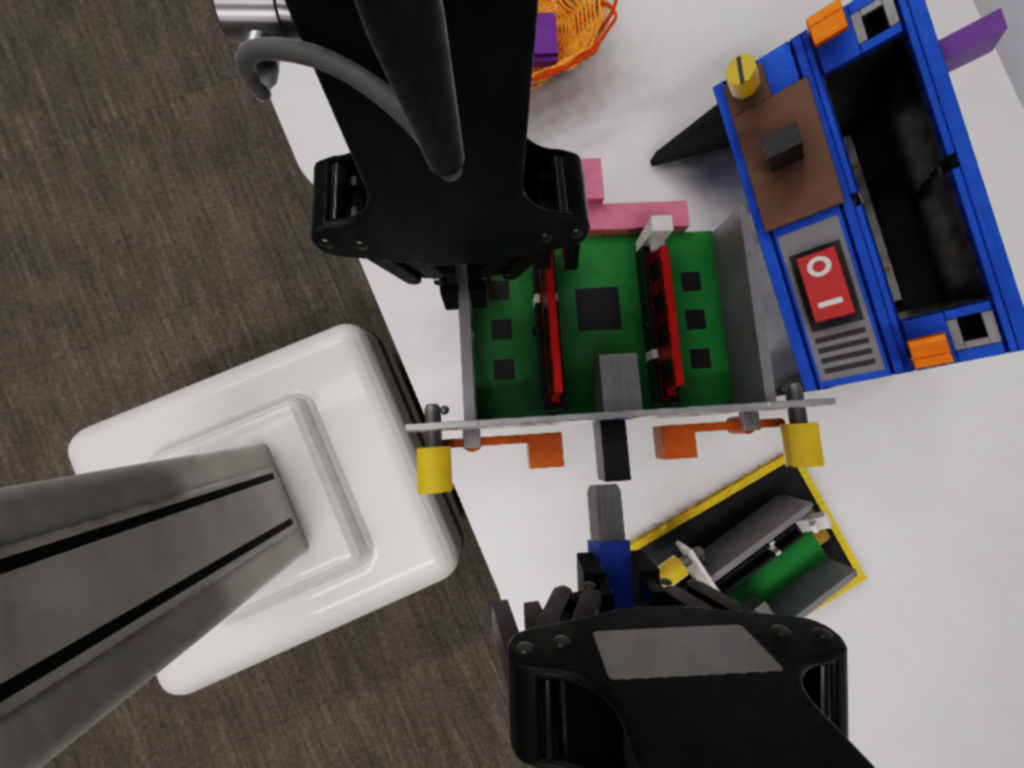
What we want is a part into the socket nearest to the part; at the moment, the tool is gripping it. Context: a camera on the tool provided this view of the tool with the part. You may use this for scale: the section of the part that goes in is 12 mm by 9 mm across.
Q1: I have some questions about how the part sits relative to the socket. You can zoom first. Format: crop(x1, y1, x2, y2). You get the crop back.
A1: crop(470, 380, 710, 620)
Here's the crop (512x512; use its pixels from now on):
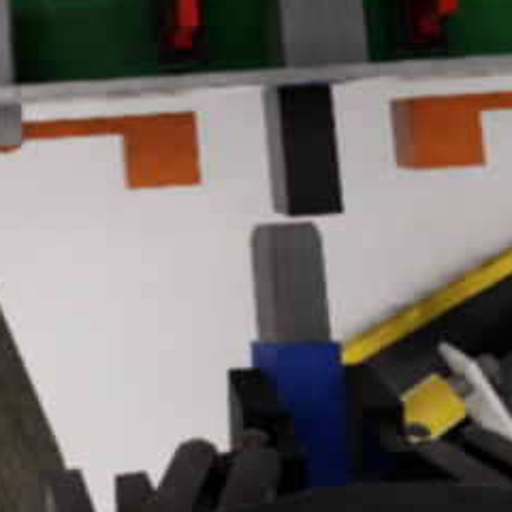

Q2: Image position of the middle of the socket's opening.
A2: [319, 82]

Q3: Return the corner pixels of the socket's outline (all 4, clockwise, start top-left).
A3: [282, 85], [294, 83], [358, 79], [342, 82]

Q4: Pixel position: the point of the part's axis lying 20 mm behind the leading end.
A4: [292, 325]

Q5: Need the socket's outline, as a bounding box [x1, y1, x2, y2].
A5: [282, 79, 358, 85]

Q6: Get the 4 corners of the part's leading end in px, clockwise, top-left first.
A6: [251, 224], [267, 223], [317, 221], [299, 222]

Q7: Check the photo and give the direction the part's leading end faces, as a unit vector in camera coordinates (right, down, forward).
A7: [-0.04, -0.97, 0.24]

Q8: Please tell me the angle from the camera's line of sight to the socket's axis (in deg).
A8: 88

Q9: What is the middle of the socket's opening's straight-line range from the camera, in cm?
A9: 19.7 cm

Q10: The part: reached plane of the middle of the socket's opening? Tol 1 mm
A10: No

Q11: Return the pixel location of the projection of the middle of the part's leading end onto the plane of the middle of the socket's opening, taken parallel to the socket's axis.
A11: [272, 85]

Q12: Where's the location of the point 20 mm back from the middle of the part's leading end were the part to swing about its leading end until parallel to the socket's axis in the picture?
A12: [292, 323]

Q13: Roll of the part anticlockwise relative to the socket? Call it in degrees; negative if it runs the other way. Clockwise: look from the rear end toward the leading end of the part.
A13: -11

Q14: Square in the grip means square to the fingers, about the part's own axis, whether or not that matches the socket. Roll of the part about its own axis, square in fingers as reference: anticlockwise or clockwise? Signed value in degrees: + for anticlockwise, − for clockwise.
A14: -13

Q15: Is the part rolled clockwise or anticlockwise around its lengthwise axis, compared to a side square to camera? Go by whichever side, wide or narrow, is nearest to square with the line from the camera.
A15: Clockwise

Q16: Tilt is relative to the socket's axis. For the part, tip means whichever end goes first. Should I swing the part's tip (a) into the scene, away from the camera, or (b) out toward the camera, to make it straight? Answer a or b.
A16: b

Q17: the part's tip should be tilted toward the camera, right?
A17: yes
